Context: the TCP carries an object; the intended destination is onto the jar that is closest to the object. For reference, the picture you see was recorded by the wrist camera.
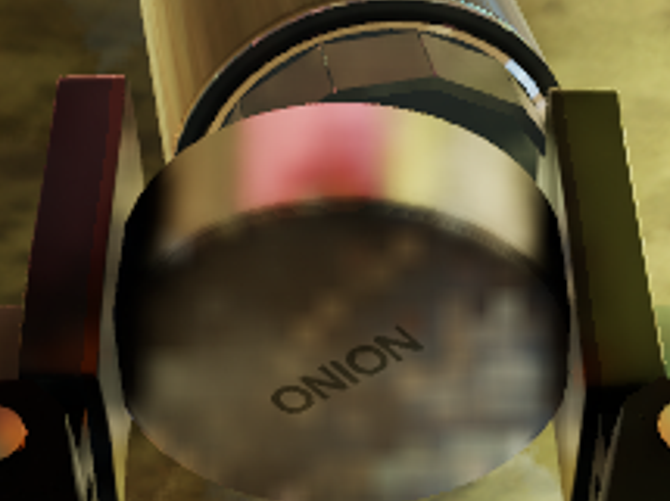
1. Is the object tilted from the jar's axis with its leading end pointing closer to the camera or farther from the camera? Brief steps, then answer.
Leading end at (343, 273)
10 mm back along its center line: (343, 349)
If it were straight, that would be at (361, 336)
The difference has a component of 7.9 px farther from the camera
At about 8.18 px/mm, that's 7.9 / 8.18 = 1.0 mm
Its back end leans asin(1.0 / 10) = 6° that way, so its leading end points closer to the camera
So: closer
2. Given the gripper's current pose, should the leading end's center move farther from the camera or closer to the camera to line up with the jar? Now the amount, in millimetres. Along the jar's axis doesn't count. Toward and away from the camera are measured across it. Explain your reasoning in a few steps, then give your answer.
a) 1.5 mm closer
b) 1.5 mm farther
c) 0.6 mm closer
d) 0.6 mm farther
Leading end at (343, 273), jar at (395, 237)
Gap along the axis ≈ 5.0 mm
Pushed straight on, it lands at (335, 243)
Its miss has a component of 12.2 px closer to the camera
Scale that way ≈ 7.93 px/mm
Offset = 12.2 / 7.93 = 1.5 mm
So: b
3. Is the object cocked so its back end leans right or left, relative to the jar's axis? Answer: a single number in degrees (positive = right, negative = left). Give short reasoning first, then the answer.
Leading end at (343, 273)
10 mm back along its center line: (343, 349)
If it were straight, that would be at (361, 336)
The difference has a component of 21.1 px left
At about 10.73 px/mm, that's 21.1 / 10.73 = 2.0 mm
Its back end leans asin(2.0 / 10) = 12° that way, so its leading end points right
So: -12
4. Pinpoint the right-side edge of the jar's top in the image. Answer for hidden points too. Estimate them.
(573, 183)
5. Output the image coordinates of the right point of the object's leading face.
(563, 238)
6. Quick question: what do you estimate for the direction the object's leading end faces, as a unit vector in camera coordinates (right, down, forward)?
[-0.03, -0.69, 0.72]
